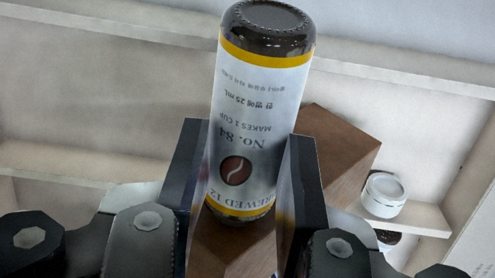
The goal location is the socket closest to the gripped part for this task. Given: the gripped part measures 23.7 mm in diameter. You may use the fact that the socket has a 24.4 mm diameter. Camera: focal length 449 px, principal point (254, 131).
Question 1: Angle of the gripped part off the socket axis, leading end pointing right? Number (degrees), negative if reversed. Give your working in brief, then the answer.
Leading end at (235, 207)
50 mm back along its center line: (259, 81)
If it were straight, that would be at (265, 79)
The difference has a component of 4.9 px left
At about 3.77 px/mm, that's 4.9 / 3.77 = 1.3 mm
Its rear end leans asin(1.3 / 50) = 1° that way, so its leading end points right
Answer: 1
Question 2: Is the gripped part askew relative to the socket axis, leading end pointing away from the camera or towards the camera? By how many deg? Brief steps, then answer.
If it were straight, the gripped part would be seen about 44° from end-on
It's seen about 42° from end-on
Its rear end leans 44 - 42 = 2° towards the camera, so its leading end points away from the camera
Answer: 2° away
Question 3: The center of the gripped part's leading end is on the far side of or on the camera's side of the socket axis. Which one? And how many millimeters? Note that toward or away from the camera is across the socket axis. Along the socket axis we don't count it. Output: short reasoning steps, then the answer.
Leading end at (235, 207), socket at (236, 195)
Gap along the axis ≈ 2.4 mm
Pushed straight in, it lands at (234, 212)
Its miss has a component of 16.7 px towards the camera
Scale that way ≈ 2.11 px/mm
Offset = 16.7 / 2.11 = 7.9 mm
Answer: 7.9 mm to the camera's side
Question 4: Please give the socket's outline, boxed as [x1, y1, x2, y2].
[201, 172, 270, 222]
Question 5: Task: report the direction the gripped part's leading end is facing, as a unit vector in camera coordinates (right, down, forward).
[-0.15, 0.77, 0.62]
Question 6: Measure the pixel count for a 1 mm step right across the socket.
2.9
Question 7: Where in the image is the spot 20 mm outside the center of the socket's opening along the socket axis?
(246, 152)
